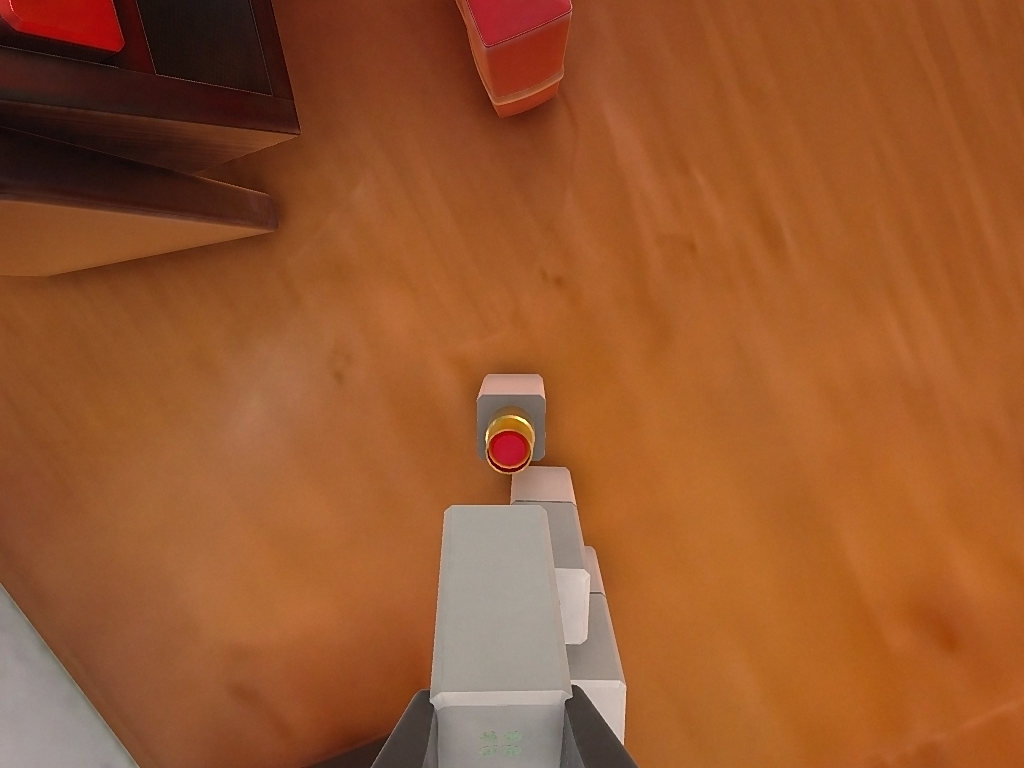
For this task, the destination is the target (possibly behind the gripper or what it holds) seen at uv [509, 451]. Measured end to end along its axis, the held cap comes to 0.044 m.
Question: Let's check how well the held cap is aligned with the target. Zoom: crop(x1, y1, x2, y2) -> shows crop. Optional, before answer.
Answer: crop(240, 278, 730, 768)
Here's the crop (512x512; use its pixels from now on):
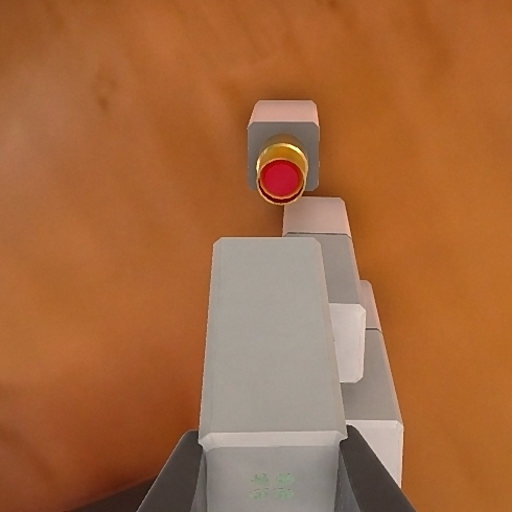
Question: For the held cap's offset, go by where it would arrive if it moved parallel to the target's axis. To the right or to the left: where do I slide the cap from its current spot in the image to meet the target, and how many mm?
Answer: To the right, 1 mm
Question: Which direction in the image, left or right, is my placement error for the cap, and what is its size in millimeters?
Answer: Left, 1 mm
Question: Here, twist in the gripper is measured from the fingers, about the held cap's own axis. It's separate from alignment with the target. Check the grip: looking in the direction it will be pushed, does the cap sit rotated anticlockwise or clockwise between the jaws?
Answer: It sits rotated clockwise between the jaws.
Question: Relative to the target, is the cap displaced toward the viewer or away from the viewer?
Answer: Away from the viewer
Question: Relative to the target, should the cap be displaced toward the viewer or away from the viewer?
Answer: Toward the viewer
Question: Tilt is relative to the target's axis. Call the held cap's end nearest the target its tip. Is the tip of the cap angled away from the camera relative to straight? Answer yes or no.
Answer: no
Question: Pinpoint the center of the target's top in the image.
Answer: (281, 181)
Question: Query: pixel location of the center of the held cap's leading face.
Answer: (266, 277)
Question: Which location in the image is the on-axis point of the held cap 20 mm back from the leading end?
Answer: (268, 356)
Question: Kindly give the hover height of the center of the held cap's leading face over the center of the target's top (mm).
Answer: 40
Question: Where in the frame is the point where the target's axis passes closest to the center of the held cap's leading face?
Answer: (275, 243)
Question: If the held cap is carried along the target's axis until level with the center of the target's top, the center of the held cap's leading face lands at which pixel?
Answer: (273, 208)
